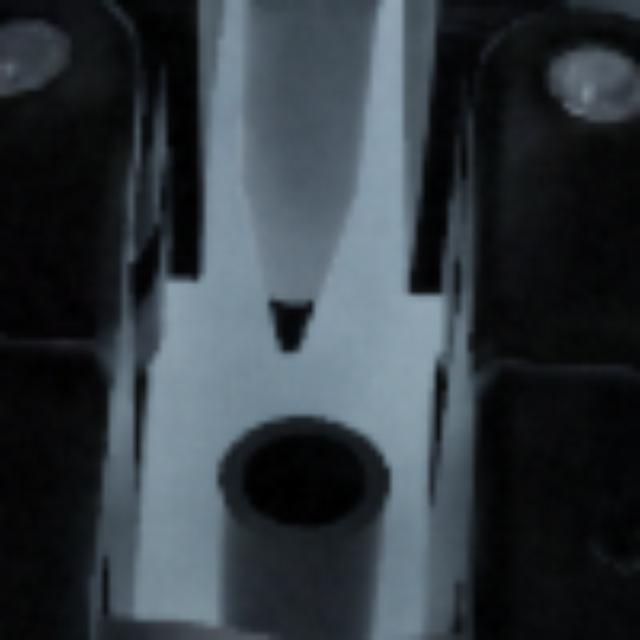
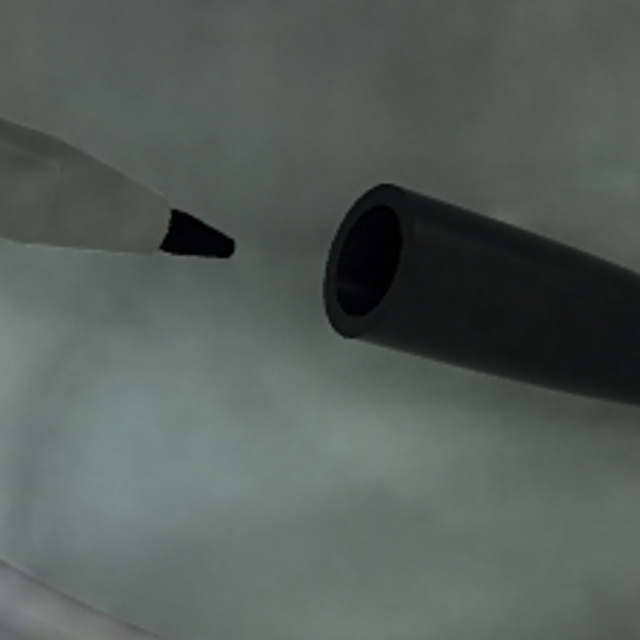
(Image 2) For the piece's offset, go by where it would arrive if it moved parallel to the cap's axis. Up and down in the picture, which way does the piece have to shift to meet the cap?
Up
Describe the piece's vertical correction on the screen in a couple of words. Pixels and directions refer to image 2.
Move it up
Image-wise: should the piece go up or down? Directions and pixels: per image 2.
Up
